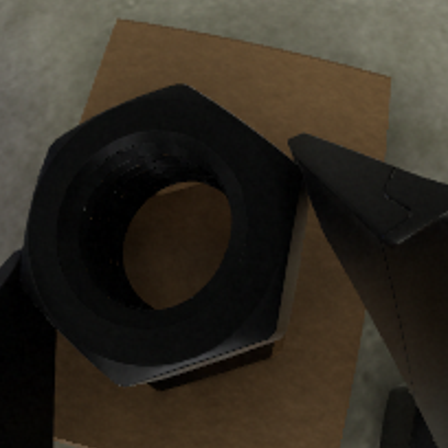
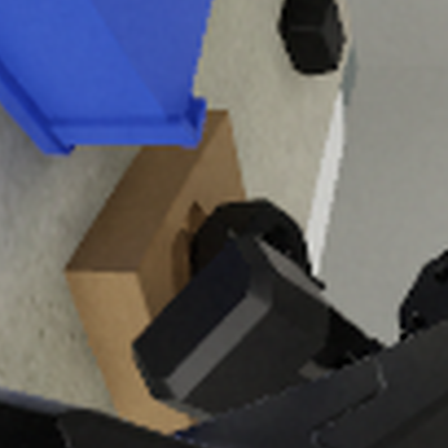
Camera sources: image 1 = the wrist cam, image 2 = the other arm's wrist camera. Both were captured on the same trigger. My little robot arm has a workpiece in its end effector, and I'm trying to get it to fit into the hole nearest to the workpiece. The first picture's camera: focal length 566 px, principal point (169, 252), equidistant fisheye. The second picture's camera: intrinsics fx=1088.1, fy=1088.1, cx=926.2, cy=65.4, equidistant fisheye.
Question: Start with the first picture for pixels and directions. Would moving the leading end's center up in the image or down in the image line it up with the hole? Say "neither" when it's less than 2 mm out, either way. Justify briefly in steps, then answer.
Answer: Leading end at (187, 250), hole at (187, 268)
Gap along the axis ≈ 13.5 mm
Pushed straight in, it lands at (186, 264)
Its miss has a component of 4.2 px up in the image
Scale that way ≈ 3.75 px/mm
Offset = 4.2 / 3.75 = 1.1 mm
Answer: neither
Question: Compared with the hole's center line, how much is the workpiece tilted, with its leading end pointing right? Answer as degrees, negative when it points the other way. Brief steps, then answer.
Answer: Leading end at (187, 250)
20 mm back along its center line: (161, 235)
If it were straight, that would be at (188, 223)
The difference has a component of 26.8 px left
At about 4.94 px/mm, that's 26.8 / 4.94 = 5.4 mm
Its tail end leans asin(5.4 / 20) = 16° that way, so its leading end points right
Answer: +16
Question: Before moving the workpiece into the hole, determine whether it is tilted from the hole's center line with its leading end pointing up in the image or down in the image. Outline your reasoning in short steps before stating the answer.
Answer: Leading end at (187, 250)
20 mm back along its center line: (161, 235)
If it were straight, that would be at (188, 223)
The difference has a component of 10.6 px down in the image
At about 4.71 px/mm, that's 10.6 / 4.71 = 2.3 mm
Its tail end leans asin(2.3 / 20) = 7° that way, so its leading end points up in the image
Answer: up
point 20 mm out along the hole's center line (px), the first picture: (188, 247)
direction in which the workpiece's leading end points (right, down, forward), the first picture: [0.29, 0.15, 0.95]
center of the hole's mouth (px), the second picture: (198, 276)
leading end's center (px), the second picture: (226, 275)
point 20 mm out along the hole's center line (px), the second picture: (239, 278)
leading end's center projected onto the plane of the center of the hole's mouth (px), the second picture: (199, 274)
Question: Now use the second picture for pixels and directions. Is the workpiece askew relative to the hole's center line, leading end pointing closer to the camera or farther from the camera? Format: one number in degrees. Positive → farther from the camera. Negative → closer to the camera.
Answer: +16
